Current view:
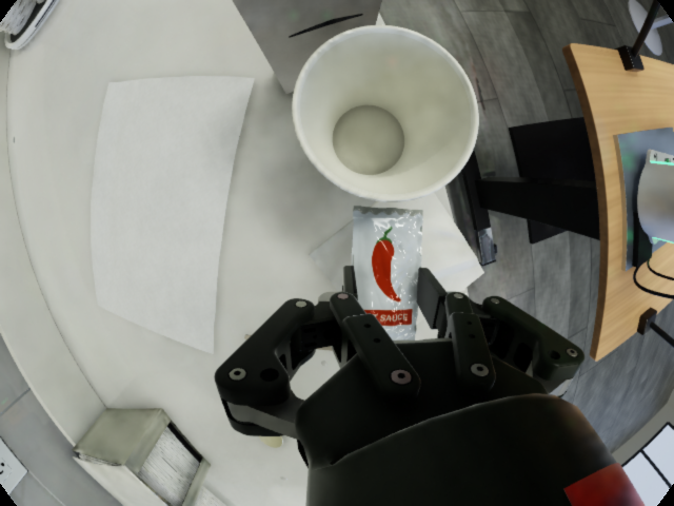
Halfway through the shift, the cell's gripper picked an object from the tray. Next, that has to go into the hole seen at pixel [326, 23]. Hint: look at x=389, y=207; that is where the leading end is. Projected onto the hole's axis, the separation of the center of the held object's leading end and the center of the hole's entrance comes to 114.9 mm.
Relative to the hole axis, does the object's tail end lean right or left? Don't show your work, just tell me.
Left
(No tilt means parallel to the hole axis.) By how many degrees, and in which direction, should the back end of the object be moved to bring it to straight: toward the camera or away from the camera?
14°, away from the camera
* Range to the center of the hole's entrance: 17.6 cm
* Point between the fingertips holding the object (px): x=385, y=281
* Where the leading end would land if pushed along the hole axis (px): x=320, y=41
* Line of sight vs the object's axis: 85°
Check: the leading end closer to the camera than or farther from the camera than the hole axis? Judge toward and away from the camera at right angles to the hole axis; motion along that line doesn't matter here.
Farther
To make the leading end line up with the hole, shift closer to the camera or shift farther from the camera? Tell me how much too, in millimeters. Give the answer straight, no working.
Closer, 19.1 mm
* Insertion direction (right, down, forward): [-0.36, -0.90, -0.23]
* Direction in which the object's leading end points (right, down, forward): [0.03, -1.00, -0.07]
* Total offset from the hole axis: 20.6 mm
